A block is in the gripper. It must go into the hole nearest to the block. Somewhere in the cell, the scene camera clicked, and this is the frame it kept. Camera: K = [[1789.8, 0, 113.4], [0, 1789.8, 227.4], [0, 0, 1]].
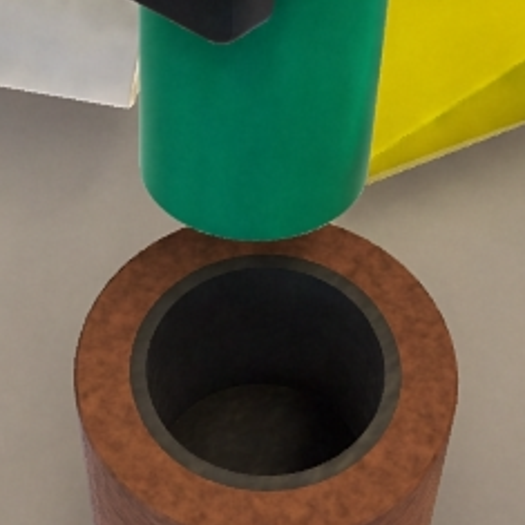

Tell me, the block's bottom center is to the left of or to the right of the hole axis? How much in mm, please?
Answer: left, 2.1 mm
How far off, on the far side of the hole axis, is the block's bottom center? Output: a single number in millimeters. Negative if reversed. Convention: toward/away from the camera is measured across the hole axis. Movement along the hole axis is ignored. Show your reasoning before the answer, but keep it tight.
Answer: Bottom at (253, 169), hole at (264, 367)
Gap along the axis ≈ 16.6 mm
Pushed straight in, it lands at (252, 242)
Its miss has a component of 124.3 px to the far side
Scale that way ≈ 6.51 px/mm
Offset = 124.3 / 6.51 = 19.1 mm
=> 19.1
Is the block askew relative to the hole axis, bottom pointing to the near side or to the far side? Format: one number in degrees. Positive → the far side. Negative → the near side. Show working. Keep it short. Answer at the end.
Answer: Bottom at (253, 169)
10 mm back along its center line: (256, 106)
If it were straight, that would be at (254, 120)
The difference has a component of 15.7 px to the far side
At about 6.49 px/mm, that's 15.7 / 6.49 = 2.4 mm
Its top leans asin(2.4 / 10) = 14° that way, so its bottom points to the near side
=> -14
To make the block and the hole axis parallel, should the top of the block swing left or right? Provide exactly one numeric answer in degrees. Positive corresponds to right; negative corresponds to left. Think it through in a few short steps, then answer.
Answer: Bottom at (253, 169)
10 mm back along its center line: (256, 106)
If it were straight, that would be at (254, 120)
The difference has a component of 1.3 px right
At about 8.24 px/mm, that's 1.3 / 8.24 = 0.2 mm
Its top leans asin(0.2 / 10) = 1° that way, so its bottom points left
=> -1
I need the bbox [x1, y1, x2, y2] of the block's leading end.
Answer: [140, 99, 368, 245]
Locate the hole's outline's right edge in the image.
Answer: (385, 371)
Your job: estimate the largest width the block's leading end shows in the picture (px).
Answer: 228 px
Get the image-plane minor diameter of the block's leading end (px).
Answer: 145 px
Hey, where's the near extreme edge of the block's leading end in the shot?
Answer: (251, 246)
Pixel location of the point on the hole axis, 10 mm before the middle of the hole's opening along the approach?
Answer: (266, 326)
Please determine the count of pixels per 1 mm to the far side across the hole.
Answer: 6.8
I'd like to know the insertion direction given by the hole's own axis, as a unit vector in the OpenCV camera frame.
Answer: [0.05, 0.56, 0.82]
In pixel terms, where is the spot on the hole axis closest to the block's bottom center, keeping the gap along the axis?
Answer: (267, 298)
